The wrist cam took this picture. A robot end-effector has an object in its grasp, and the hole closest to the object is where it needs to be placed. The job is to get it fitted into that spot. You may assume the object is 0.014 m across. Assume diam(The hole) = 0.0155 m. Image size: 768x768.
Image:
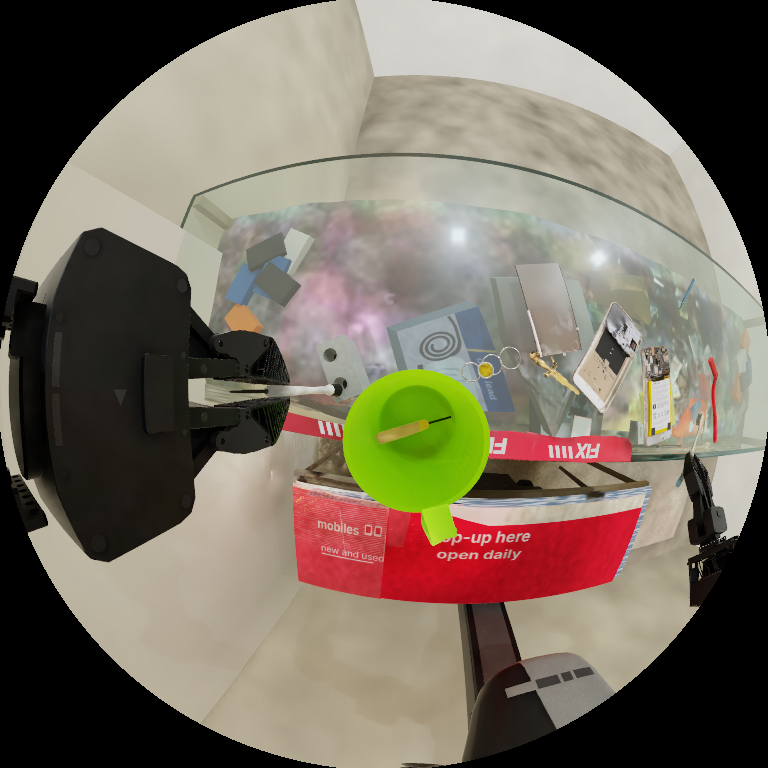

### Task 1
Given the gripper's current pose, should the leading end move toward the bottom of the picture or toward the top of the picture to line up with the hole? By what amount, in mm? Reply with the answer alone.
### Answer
5.9 mm up

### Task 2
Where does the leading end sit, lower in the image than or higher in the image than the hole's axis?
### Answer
lower
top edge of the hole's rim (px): (340,376)

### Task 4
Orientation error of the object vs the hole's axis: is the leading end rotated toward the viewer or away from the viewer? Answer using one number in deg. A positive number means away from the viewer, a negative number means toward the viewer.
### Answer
-15

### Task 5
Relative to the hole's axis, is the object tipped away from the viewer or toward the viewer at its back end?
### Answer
away
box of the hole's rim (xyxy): [333, 376, 347, 391]
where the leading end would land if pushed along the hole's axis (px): (342,389)

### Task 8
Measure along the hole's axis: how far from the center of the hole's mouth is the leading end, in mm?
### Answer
Unclear from this far: roughly 2 to 32 mm. A closer look would settle it.

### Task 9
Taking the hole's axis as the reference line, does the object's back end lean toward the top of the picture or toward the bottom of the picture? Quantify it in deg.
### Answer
1° up
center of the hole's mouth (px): (340,384)
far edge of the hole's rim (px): (333,384)

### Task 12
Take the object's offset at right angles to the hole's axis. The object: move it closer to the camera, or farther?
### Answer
Farther

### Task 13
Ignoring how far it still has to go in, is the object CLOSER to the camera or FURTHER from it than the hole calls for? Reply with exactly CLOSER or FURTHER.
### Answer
CLOSER
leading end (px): (337,389)
